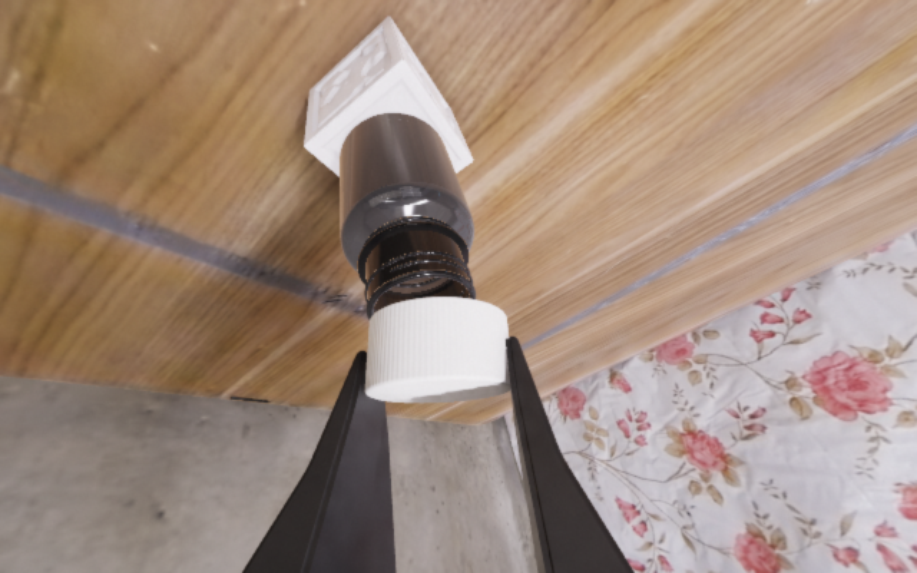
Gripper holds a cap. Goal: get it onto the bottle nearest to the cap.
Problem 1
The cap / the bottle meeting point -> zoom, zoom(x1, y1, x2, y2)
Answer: zoom(290, 160, 530, 400)
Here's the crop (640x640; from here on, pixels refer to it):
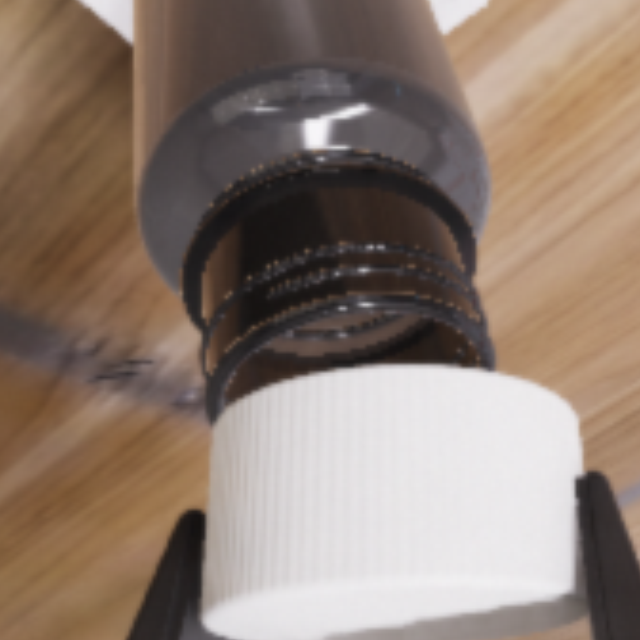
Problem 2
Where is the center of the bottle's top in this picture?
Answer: (356, 399)
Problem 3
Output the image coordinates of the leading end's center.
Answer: (397, 438)
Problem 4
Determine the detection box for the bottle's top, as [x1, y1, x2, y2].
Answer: [205, 303, 498, 475]
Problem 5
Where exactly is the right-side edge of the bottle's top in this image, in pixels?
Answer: (500, 369)
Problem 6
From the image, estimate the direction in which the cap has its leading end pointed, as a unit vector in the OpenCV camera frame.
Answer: [-0.05, -0.90, 0.44]
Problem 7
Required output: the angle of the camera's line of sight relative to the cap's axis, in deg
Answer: 70
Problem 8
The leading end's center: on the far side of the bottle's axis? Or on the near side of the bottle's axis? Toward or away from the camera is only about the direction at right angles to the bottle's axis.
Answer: Near side
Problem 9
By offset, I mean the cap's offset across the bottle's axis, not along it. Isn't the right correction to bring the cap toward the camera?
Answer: No
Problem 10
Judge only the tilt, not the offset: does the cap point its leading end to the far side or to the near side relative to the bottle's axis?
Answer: Near side
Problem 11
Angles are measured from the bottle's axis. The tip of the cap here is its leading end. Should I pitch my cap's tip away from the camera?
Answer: Yes.
